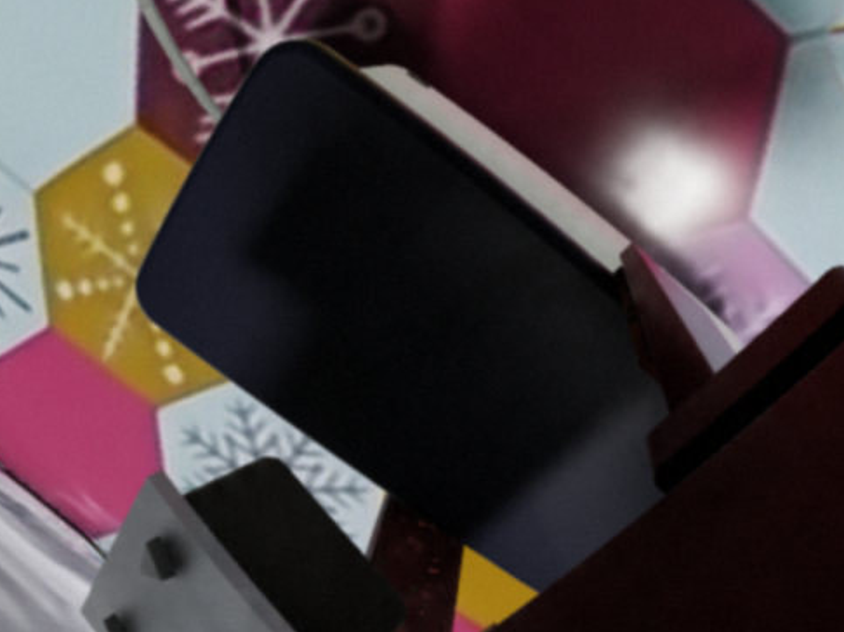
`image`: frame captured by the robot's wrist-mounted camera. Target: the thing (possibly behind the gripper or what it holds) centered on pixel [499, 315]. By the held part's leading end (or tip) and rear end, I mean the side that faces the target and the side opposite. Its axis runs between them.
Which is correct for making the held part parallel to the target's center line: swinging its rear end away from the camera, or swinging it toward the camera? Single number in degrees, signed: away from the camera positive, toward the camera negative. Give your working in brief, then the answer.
Leading end at (477, 371)
10 mm back along its center line: (472, 393)
If it were straight, that would be at (470, 393)
The difference has a component of 0.6 px toward the camera
At about 4.27 px/mm, that's 0.6 / 4.27 = 0.1 mm
Its rear end leans asin(0.1 / 10) = 1° that way, so its leading end points away from the camera
Answer: 1
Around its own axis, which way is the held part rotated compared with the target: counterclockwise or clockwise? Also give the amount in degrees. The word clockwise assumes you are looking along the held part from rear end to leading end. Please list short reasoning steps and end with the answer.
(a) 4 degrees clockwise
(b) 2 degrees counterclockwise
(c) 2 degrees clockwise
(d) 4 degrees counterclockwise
Across its leading end, its midline runs from (204, 164) to (704, 547)
Matched to the target, that would run from (198, 175) to (712, 540)
So it's rolled about 2° clockwise
Answer: c
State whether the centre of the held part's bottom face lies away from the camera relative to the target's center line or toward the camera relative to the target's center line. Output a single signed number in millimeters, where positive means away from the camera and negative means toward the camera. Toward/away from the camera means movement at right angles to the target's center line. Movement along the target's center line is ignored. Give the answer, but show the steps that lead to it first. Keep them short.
Leading end at (477, 371), target at (499, 315)
Gap along the axis ≈ 40.0 mm
Pushed straight on, it lands at (498, 304)
Its miss has a component of 10.3 px toward the camera
Scale that way ≈ 3.42 px/mm
Offset = 10.3 / 3.42 = 3.0 mm
Answer: -3.0
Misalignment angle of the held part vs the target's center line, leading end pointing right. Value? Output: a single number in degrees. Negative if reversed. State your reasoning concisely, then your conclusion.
Leading end at (477, 371)
10 mm back along its center line: (472, 393)
If it were straight, that would be at (470, 393)
The difference has a component of 1.4 px right
At about 4.92 px/mm, that's 1.4 / 4.92 = 0.3 mm
Its rear end leans asin(0.3 / 10) = 2° that way, so its leading end points left
Answer: -2
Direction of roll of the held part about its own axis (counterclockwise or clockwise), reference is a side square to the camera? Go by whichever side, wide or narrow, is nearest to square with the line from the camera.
clockwise
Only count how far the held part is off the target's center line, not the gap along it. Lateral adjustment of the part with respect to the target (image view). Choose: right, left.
Right
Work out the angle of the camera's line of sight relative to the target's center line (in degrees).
23 degrees
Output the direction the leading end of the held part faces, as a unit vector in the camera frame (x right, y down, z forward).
[0.08, -0.51, 0.86]
